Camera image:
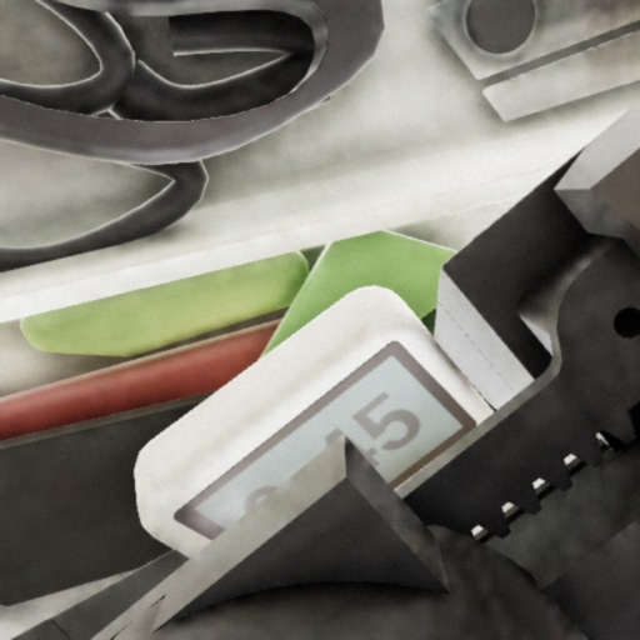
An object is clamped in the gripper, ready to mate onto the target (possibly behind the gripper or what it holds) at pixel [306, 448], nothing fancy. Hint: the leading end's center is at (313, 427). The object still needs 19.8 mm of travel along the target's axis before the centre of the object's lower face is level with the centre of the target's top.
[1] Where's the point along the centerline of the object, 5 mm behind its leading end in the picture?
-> (319, 440)
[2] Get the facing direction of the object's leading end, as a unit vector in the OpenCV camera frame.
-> [-0.27, -0.45, 0.85]
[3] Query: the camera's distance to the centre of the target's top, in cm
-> 19.9 cm
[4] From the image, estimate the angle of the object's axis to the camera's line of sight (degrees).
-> 39°
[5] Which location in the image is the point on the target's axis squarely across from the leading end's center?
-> (318, 482)
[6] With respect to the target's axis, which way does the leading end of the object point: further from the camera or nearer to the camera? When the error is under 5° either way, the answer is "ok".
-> nearer
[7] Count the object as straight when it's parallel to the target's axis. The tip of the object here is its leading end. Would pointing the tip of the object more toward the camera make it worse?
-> Yes
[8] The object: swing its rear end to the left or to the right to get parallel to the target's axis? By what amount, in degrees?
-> left, 2°
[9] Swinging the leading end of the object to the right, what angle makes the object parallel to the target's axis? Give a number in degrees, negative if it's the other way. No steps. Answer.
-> 2
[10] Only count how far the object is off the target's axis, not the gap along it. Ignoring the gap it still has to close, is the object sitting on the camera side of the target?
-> Yes
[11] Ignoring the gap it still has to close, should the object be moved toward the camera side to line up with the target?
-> No
